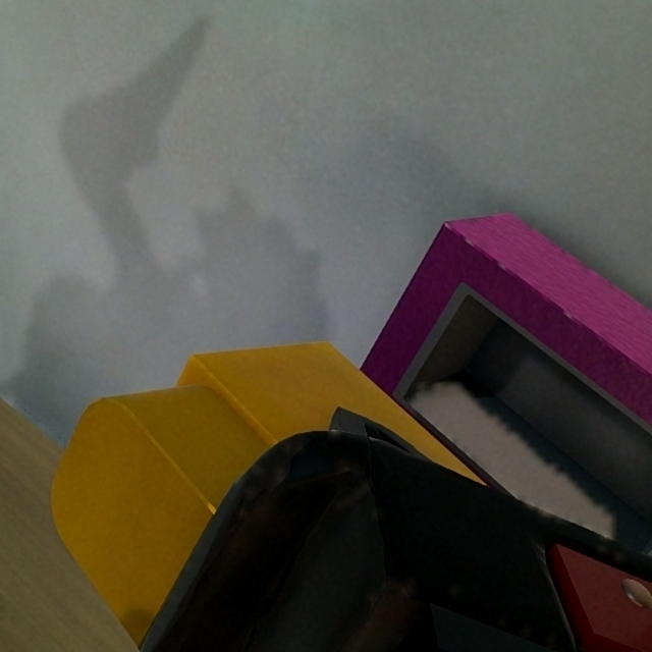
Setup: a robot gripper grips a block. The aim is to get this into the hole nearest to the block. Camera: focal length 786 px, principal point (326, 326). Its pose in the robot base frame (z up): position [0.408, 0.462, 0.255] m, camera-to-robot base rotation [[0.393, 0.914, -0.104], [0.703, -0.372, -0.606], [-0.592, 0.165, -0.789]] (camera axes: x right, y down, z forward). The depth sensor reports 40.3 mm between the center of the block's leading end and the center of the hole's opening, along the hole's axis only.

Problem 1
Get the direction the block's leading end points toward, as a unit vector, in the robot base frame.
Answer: [0.11, -0.05, -0.99]
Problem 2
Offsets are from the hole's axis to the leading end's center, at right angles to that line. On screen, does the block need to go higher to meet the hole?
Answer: Yes
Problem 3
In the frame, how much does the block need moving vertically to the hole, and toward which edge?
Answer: 3.8 mm, toward the top edge
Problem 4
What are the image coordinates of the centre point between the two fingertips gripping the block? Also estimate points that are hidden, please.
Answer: (335, 493)
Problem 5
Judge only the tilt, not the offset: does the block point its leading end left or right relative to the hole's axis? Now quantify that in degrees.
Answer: 0°
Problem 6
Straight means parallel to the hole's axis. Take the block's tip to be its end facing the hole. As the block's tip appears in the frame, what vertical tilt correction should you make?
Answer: Tip tilted up
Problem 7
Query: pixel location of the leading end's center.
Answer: (395, 497)
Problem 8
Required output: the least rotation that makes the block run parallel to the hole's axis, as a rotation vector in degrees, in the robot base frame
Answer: [3, 6, 0]
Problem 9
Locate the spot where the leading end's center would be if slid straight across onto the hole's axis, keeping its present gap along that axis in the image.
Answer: (457, 495)
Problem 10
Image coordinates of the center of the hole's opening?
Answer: (540, 435)
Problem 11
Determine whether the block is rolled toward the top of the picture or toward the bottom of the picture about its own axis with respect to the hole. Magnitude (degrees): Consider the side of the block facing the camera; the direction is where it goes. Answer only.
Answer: up, 1°
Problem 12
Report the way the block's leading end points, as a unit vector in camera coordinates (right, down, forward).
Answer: [0.59, -0.04, 0.80]
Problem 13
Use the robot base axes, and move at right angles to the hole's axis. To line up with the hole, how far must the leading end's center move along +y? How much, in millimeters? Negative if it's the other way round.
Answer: 13.4
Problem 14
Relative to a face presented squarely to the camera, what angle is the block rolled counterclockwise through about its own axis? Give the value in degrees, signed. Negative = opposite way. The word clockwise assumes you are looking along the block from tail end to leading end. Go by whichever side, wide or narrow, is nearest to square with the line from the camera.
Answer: 28
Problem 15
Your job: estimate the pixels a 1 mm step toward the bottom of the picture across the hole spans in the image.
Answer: 4.2
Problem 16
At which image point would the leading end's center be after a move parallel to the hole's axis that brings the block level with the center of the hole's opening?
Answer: (485, 440)
